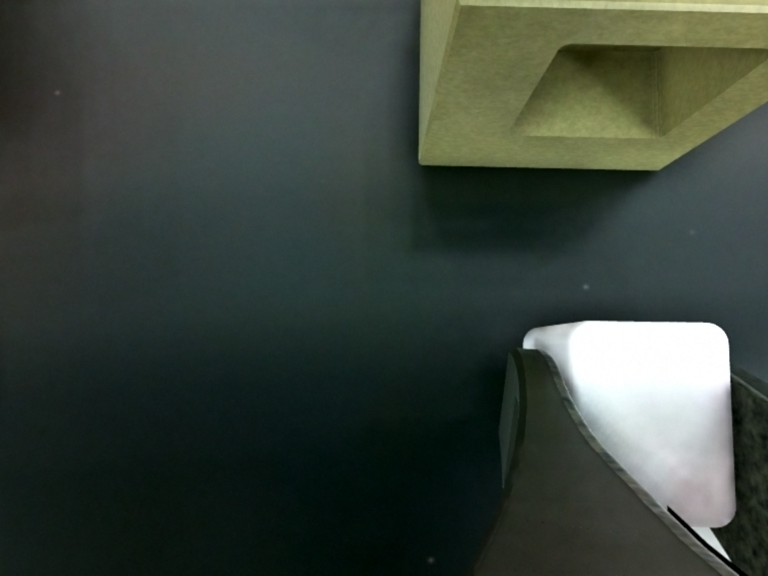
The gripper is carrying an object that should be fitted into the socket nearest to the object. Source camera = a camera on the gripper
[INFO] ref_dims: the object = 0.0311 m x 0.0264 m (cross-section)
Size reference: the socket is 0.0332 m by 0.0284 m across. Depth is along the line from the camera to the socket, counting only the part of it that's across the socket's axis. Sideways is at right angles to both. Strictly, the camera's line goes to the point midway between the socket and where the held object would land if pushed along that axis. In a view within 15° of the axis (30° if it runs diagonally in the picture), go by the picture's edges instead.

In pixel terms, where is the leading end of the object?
x=612, y=325

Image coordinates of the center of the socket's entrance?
x=619, y=99

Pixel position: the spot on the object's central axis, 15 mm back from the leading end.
x=614, y=406

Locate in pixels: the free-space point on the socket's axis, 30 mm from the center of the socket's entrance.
x=624, y=290

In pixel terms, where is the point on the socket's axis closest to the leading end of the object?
x=624, y=318

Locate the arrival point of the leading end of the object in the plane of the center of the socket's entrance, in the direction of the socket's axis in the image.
x=608, y=147

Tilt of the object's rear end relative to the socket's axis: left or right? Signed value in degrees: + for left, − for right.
0

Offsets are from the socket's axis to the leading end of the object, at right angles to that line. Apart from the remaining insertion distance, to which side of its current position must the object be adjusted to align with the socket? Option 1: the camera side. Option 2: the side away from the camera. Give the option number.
1

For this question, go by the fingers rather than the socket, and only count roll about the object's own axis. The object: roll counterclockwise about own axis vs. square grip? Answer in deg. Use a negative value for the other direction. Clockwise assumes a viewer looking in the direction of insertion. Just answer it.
-1

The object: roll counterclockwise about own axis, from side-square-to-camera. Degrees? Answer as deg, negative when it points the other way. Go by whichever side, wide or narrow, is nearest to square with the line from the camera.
-22
